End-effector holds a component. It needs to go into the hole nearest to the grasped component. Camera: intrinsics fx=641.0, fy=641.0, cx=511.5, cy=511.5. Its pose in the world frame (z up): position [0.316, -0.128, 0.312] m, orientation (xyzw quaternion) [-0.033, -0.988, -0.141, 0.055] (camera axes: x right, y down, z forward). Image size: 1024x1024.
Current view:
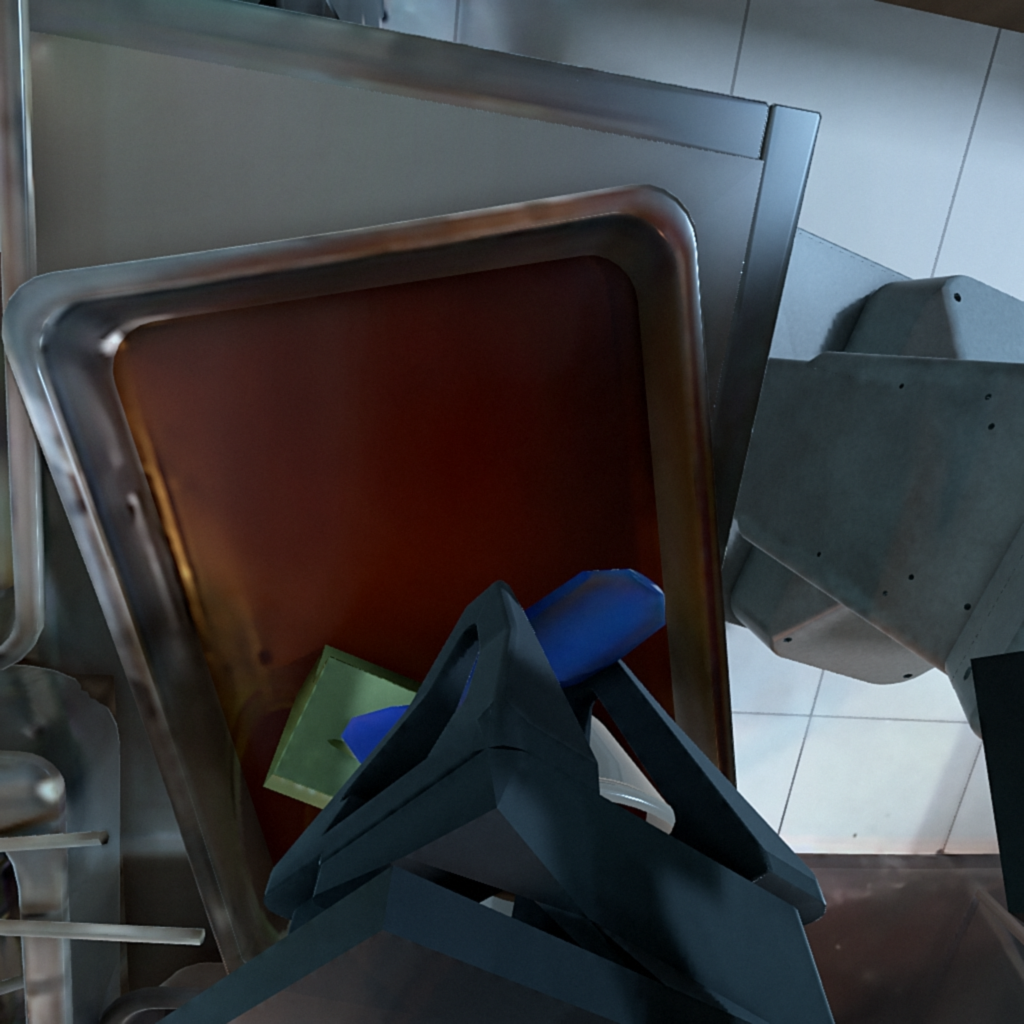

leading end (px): (366, 761)
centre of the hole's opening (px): (372, 756)
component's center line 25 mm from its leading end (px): (408, 735)
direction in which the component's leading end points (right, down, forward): [-0.65, 0.53, 0.55]
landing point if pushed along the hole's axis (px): (352, 769)
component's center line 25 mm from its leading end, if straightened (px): (382, 751)

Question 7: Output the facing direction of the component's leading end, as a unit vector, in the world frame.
[0.63, 0.63, -0.45]

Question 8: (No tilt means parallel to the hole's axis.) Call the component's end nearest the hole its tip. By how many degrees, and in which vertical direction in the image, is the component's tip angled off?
12° down

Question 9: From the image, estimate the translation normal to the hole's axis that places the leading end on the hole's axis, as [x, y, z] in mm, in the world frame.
[-6.8, -1.2, -4.2]

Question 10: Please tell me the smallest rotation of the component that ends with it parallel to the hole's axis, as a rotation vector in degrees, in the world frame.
[-10, 17, 11]

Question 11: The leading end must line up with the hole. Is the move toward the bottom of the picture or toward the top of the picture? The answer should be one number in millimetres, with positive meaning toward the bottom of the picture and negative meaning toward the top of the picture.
-5

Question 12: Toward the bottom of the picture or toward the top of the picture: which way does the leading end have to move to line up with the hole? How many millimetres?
up, 5 mm

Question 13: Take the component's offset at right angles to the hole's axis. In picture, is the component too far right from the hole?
No
